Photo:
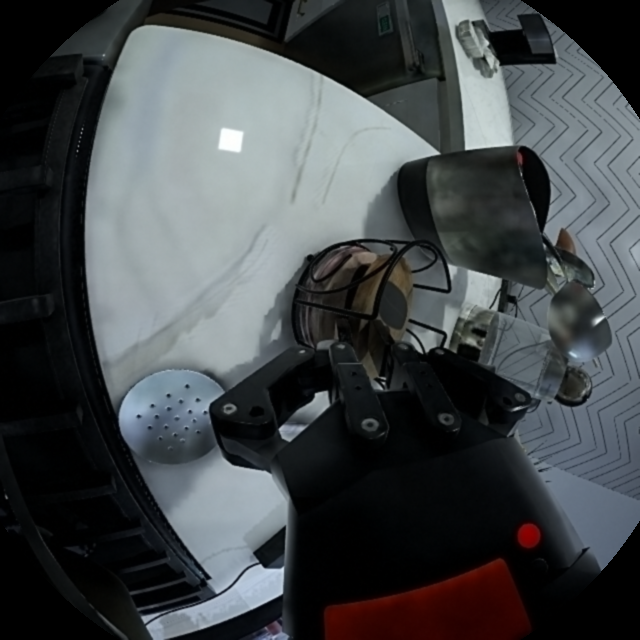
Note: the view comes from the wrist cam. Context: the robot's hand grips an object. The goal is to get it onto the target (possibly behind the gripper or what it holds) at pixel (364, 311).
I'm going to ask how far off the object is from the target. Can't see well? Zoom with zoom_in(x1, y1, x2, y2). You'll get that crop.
zoom_in(270, 160, 510, 400)
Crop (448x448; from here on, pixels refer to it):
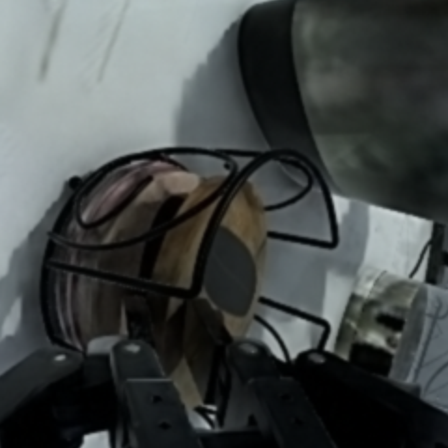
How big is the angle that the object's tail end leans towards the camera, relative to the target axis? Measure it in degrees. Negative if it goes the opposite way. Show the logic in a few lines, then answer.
Leading end at (205, 292)
10 mm back along its center line: (225, 298)
If it were straight, that would be at (223, 298)
The difference has a component of 2.5 px further from the camera
At about 1.25 px/mm, that's 2.5 / 1.25 = 2.0 mm
Its tail end leans asin(2.0 / 10) = 12° that way, so its leading end points nearer to the camera
Final answer: -12
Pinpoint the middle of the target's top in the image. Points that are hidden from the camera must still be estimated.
(176, 283)
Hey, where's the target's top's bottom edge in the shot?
(143, 387)
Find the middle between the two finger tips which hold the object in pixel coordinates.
(162, 323)
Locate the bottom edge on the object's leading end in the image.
(171, 403)
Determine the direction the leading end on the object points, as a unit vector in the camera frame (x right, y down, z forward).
[-0.78, -0.26, 0.58]
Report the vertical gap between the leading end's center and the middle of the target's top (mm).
15.8
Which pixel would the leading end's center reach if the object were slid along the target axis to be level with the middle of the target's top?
(177, 283)
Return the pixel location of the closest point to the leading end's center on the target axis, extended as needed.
(204, 291)
